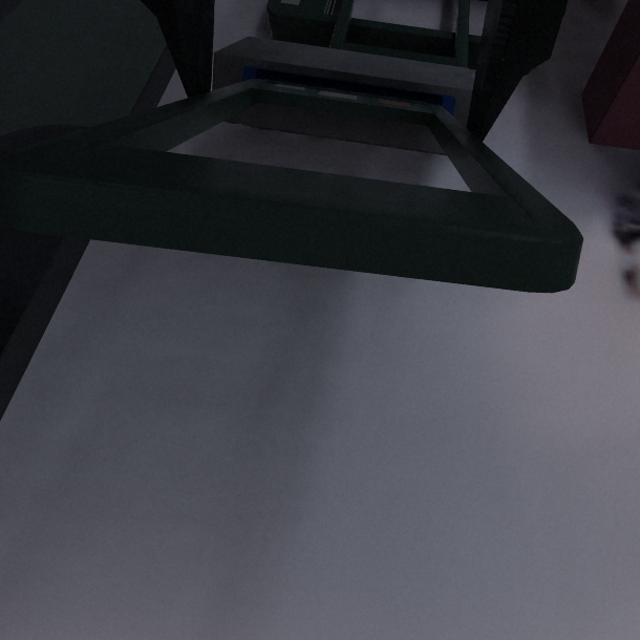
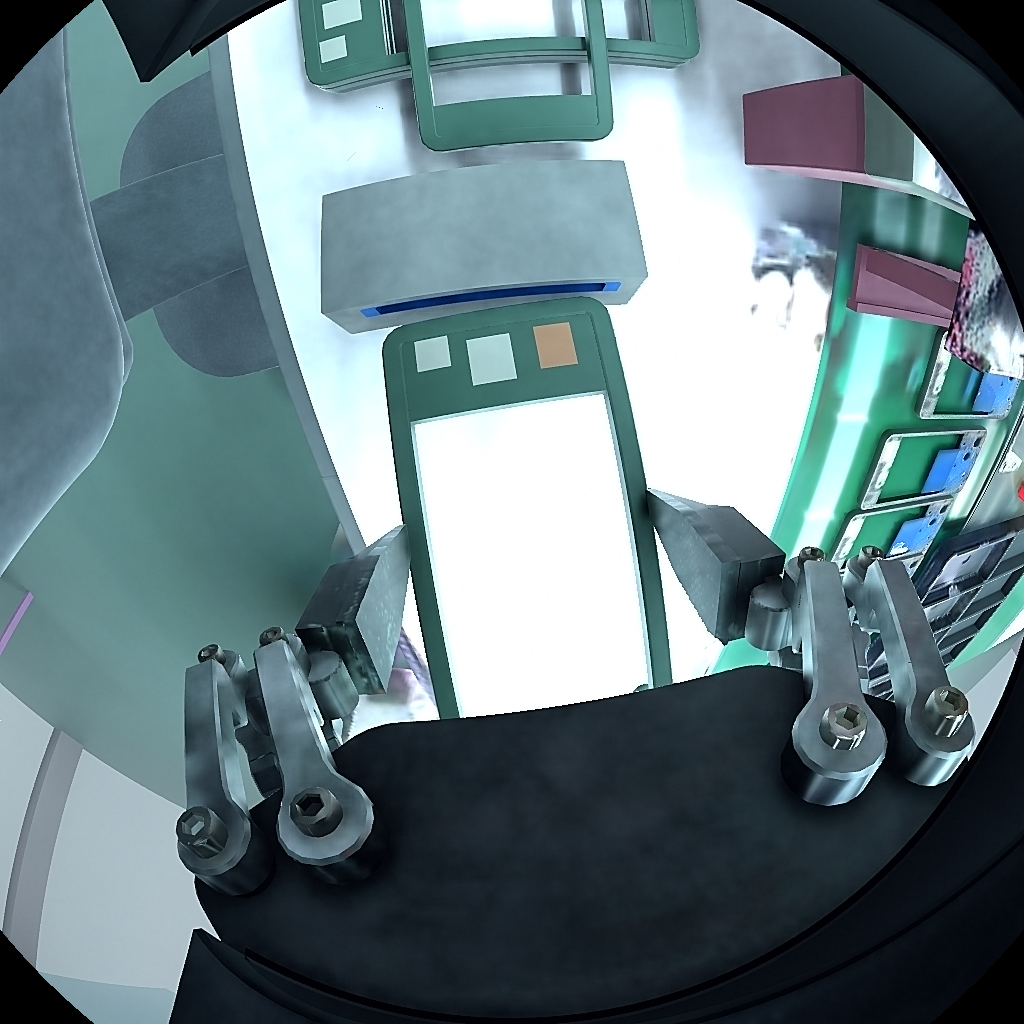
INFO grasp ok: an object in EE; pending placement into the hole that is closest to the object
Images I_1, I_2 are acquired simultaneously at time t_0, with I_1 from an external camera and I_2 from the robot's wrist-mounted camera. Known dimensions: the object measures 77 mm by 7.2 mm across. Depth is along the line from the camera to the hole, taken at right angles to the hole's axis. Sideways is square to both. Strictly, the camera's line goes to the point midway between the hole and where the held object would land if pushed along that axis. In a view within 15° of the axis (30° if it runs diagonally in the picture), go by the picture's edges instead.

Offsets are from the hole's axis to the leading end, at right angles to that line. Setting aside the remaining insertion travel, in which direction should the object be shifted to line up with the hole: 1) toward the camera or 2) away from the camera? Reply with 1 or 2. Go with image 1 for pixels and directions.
1
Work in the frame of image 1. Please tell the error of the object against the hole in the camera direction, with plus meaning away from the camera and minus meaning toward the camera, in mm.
+1.8 mm
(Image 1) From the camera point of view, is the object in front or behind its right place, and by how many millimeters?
Behind, 1.8 mm
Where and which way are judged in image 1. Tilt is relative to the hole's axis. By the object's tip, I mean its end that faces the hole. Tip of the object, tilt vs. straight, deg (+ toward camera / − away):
-10°
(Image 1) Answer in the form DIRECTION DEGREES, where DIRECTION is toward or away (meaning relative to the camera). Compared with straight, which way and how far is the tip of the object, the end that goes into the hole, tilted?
away 10
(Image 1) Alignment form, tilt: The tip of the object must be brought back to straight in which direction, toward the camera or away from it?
The tip must be brought back 10° toward the camera.
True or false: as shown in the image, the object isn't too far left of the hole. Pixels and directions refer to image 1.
True
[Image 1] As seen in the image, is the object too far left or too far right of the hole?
Too far right
